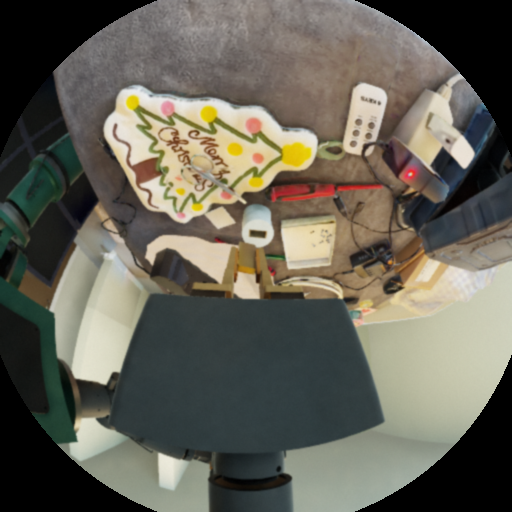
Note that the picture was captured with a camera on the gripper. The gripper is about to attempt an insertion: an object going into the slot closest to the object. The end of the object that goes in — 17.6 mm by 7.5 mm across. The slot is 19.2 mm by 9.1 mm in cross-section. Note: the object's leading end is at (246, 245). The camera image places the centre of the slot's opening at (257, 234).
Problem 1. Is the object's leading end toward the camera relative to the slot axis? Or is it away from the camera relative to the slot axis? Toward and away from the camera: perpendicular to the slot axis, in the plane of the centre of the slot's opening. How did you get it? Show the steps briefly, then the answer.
Leading end at (246, 245), slot at (257, 234)
Gap along the axis ≈ 32.7 mm
Pushed straight in, it lands at (246, 231)
Its miss has a component of 3.1 px toward the camera
Scale that way ≈ 0.73 px/mm
Offset = 3.1 / 0.73 = 4.2 mm
=> toward
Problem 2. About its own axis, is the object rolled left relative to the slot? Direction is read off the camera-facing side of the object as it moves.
no
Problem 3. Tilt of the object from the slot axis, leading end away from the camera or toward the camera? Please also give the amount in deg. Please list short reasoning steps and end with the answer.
If it were straight, the object would be seen about 32° from end-on
It's seen about 32° from end-on
Its back end leans 32 - 32 = 0°
=> 0°
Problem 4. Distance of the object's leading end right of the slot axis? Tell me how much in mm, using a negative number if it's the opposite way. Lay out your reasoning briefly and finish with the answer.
Leading end at (246, 245), slot at (257, 234)
Gap along the axis ≈ 32.7 mm
Pushed straight in, it lands at (246, 231)
Its miss has a component of 10.8 px left
Scale that way ≈ 0.83 px/mm
Offset = 10.8 / 0.83 = 13.0 mm
=> -13.0
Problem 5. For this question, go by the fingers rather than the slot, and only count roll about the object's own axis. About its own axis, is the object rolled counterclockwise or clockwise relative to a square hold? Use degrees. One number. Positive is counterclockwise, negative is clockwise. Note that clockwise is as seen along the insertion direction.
-12
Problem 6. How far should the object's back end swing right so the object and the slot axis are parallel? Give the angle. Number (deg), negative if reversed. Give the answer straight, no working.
-1
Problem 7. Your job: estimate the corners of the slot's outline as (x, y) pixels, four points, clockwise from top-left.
(250, 230), (266, 231), (265, 238), (249, 236)
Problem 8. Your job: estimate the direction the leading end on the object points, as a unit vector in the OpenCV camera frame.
[-0.05, -0.57, 0.82]
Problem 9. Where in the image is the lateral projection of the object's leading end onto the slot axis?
(259, 248)
